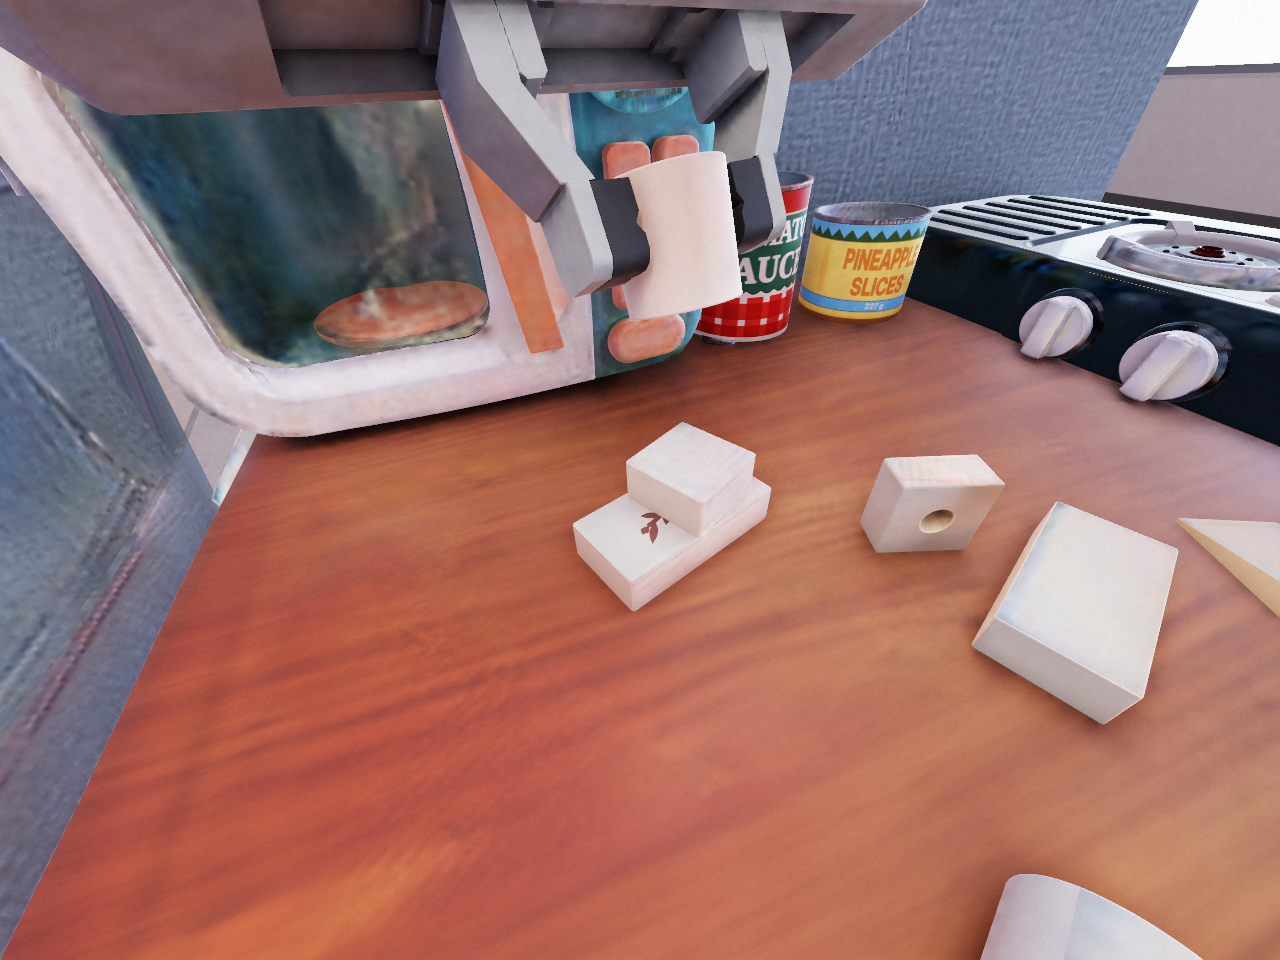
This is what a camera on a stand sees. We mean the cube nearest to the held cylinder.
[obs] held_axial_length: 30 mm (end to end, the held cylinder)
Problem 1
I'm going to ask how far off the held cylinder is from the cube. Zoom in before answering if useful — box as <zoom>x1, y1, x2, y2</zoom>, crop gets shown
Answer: <zoom>470, 20, 940, 490</zoom>
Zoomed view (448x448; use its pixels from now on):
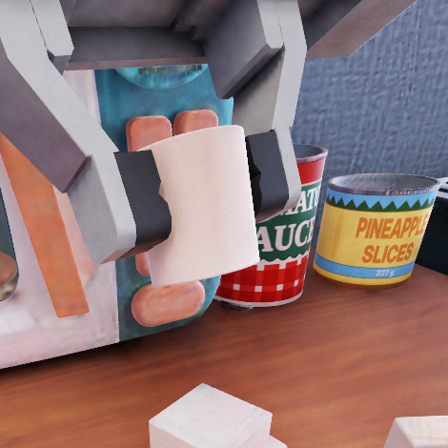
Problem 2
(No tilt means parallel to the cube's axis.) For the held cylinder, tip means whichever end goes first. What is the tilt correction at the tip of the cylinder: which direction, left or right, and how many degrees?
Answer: Left, 12°
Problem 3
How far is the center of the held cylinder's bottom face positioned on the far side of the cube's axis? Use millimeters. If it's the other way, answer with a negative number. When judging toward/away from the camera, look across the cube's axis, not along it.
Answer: 3.3
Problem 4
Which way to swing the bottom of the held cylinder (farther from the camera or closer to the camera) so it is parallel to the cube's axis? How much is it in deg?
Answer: 15 degrees farther
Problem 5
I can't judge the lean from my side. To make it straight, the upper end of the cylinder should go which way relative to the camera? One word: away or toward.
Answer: toward
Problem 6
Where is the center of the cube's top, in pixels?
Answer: [210, 416]
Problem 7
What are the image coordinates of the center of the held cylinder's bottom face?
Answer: [205, 273]
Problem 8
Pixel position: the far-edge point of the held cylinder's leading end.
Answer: [208, 267]
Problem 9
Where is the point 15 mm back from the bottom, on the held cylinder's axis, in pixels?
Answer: [194, 212]
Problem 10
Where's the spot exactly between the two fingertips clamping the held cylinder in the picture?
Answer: [204, 238]
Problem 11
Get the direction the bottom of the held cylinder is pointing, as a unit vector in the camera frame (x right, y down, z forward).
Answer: [0.22, 0.89, 0.40]
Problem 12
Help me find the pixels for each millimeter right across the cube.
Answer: 3.1
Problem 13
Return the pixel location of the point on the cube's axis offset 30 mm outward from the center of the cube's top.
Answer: [214, 333]
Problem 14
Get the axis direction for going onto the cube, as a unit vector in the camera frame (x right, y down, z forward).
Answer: [0.03, 0.76, 0.65]
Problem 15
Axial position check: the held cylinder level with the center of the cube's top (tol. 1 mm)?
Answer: no
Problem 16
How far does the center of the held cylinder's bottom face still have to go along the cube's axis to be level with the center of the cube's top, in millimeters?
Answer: 45.9 mm
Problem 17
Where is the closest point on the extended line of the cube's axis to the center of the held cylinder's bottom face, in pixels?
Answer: [217, 278]
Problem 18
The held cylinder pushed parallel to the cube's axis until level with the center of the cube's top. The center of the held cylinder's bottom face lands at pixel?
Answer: [200, 410]
